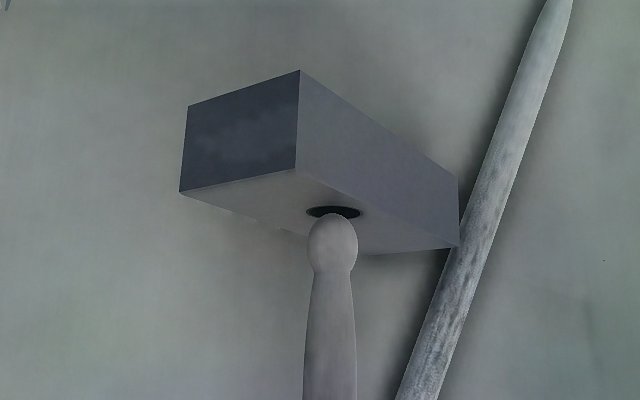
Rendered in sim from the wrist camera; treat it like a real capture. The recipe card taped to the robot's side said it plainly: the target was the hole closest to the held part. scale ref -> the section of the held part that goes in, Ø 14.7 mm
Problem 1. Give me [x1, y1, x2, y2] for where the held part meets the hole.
[210, 150, 430, 370]
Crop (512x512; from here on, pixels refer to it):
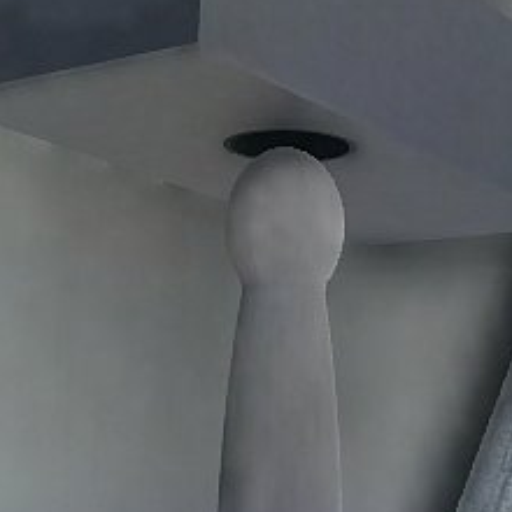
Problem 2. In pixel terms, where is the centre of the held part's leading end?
(285, 148)
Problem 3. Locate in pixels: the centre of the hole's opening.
(289, 146)
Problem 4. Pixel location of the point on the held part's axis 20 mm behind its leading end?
(282, 309)
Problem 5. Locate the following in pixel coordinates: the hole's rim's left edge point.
(230, 144)
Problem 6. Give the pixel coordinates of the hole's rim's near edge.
(290, 130)
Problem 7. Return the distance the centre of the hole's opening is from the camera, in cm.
17.9 cm
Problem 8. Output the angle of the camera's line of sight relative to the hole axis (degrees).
75
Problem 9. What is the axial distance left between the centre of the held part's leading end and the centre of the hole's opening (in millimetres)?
2.2
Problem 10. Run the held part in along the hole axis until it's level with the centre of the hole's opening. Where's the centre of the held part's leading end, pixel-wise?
(286, 131)
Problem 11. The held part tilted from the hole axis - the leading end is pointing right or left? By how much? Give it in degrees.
1° left
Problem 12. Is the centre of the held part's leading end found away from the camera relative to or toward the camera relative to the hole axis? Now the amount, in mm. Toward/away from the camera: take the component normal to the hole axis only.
7.4 mm toward
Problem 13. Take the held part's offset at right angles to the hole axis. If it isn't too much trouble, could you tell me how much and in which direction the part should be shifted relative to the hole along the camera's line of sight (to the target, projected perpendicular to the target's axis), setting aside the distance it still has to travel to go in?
7.4 mm away from the camera
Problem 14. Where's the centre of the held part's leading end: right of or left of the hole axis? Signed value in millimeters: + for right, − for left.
-0.5
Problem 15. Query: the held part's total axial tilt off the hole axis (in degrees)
1
